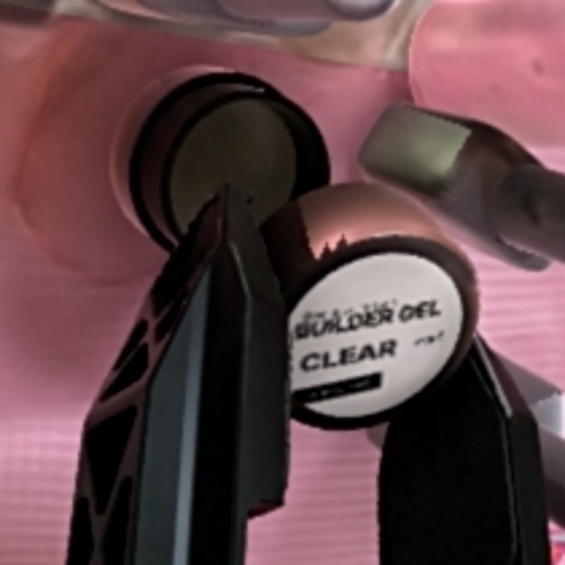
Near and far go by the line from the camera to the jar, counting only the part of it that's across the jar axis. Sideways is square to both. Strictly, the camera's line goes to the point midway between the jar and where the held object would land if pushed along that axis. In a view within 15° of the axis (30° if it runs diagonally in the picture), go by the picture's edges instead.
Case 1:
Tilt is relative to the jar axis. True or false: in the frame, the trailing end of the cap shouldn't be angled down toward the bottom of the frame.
True

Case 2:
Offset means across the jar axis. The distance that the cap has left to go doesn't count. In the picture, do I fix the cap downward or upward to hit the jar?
Fix it upward in the picture.

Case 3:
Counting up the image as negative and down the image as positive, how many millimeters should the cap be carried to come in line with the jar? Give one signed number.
-7 mm

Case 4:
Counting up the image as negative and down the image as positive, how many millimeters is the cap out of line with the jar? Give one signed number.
+7 mm

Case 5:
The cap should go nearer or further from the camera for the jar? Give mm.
Nearer, 11 mm.

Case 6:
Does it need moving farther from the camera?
No.

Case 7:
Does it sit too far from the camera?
Yes.
